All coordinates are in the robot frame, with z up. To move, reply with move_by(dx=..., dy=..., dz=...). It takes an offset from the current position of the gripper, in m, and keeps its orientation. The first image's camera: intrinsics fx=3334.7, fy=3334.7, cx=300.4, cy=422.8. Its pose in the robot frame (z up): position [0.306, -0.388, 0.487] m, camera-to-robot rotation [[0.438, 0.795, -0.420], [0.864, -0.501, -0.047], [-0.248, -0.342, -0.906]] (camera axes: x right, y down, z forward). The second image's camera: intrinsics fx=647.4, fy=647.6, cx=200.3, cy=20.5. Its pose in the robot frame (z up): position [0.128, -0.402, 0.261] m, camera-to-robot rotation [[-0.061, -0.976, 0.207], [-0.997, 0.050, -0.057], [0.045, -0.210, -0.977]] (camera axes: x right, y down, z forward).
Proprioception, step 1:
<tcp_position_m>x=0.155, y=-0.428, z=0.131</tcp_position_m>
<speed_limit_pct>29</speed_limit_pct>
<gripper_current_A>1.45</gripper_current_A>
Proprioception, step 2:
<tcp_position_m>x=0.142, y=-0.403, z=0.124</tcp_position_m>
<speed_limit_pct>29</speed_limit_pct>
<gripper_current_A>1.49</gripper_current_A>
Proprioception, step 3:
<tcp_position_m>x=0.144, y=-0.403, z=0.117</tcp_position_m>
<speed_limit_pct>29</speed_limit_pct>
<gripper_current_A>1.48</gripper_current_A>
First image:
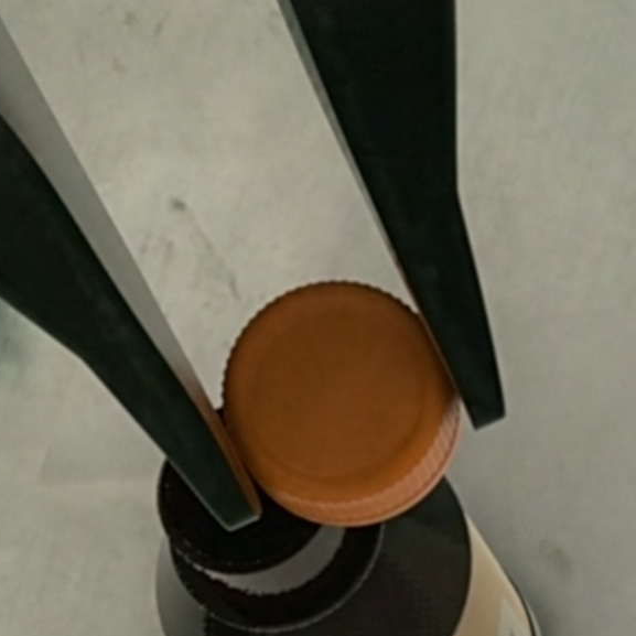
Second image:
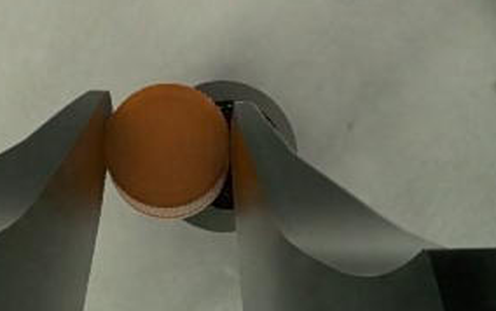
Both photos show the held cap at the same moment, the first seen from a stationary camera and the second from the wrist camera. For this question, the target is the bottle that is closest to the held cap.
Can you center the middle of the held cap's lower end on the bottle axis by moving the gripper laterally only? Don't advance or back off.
move_by(dx=0.000, dy=-0.016, dz=0.000)

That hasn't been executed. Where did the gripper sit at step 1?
x=0.155, y=-0.428, z=0.131

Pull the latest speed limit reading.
29%
